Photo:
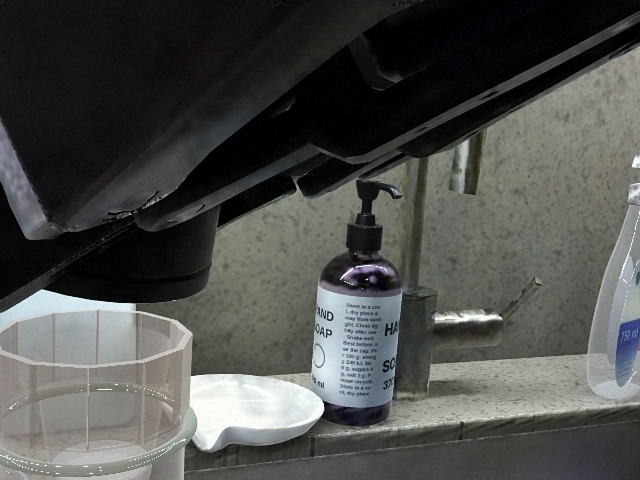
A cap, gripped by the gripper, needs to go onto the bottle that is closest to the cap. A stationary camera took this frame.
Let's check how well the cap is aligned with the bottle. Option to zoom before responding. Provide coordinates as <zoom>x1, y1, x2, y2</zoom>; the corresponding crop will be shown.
<zoom>0, 110, 320, 430</zoom>
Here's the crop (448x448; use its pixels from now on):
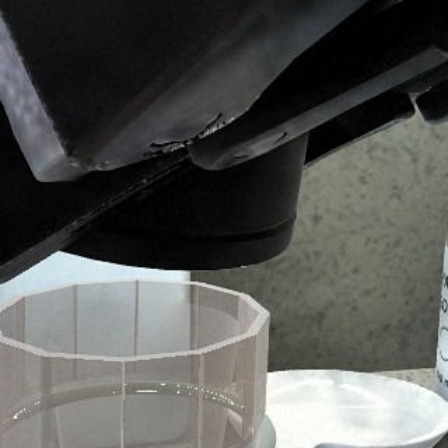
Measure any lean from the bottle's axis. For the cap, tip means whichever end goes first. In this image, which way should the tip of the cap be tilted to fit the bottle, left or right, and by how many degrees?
Right, 9 degrees
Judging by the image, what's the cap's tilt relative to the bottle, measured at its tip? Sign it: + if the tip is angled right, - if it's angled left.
-9°
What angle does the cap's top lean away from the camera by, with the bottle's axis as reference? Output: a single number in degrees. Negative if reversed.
-8
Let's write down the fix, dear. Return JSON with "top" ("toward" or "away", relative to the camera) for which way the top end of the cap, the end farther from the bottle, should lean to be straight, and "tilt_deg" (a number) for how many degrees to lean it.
{"top": "away", "tilt_deg": 8}
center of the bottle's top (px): (131, 314)
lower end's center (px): (135, 207)
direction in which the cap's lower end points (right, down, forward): [-0.25, 0.94, 0.24]
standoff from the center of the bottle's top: 14.1 mm
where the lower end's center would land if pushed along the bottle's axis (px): (133, 312)
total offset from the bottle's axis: 0.6 mm
